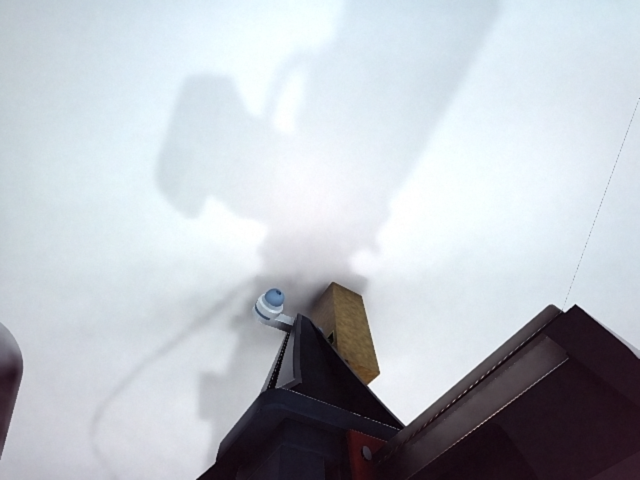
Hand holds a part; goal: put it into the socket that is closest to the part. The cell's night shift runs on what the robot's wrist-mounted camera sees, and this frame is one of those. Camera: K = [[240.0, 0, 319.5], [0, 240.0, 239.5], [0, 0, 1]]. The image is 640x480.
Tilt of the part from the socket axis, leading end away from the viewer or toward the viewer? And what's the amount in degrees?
3 deg away
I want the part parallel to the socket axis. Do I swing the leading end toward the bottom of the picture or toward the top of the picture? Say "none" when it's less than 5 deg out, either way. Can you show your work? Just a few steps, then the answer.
Leading end at [320, 336]
30 mm back along its center line: [273, 317]
If it were straight, that would be at [273, 316]
The difference has a component of 0.8 px toward the bottom of the picture
At about 1.97 px/mm, that's 0.8 / 1.97 = 0.4 mm
Its rear end leans asin(0.4 / 30) = 1° that way, so its leading end points toward the top of the picture
Answer: none
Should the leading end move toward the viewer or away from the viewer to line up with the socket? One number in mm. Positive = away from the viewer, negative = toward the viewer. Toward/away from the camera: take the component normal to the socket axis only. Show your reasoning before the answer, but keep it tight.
Leading end at [320, 336], socket at [330, 340]
Gap along the axis ≈ 7.6 mm
Pushed straight in, it lands at [331, 341]
Its miss has a component of 1.5 px toward the viewer
Scale that way ≈ 0.76 px/mm
Offset = 1.5 / 0.76 = 2.0 mm
Answer: 2.0
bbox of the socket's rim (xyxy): [326, 331, 333, 348]
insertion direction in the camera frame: [0.85, 0.46, 0.24]
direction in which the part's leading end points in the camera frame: [0.84, 0.46, 0.30]
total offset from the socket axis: 2.0 mm
